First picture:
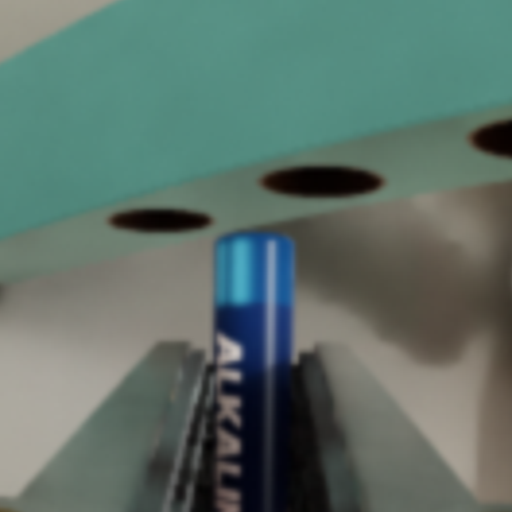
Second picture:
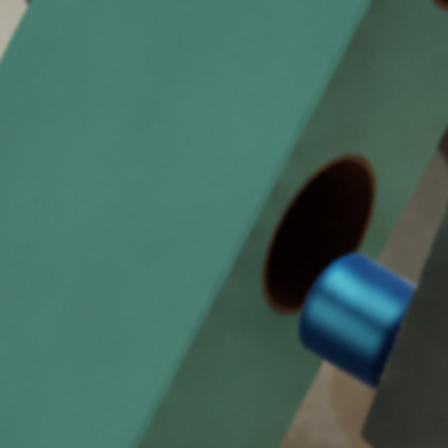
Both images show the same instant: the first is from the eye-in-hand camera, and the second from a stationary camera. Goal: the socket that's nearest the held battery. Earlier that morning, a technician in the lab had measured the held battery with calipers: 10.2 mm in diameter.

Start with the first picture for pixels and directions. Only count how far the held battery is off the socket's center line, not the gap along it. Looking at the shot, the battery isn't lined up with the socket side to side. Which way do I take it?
Right
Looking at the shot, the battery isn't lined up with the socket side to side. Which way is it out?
Left
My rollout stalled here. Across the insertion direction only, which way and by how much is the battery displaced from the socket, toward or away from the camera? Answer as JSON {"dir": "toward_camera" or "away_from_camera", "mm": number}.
{"dir": "toward_camera", "mm": 3.1}
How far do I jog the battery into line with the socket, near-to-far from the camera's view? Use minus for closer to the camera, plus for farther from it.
+3.1 mm
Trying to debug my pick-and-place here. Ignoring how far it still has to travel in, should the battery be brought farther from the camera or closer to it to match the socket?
Farther
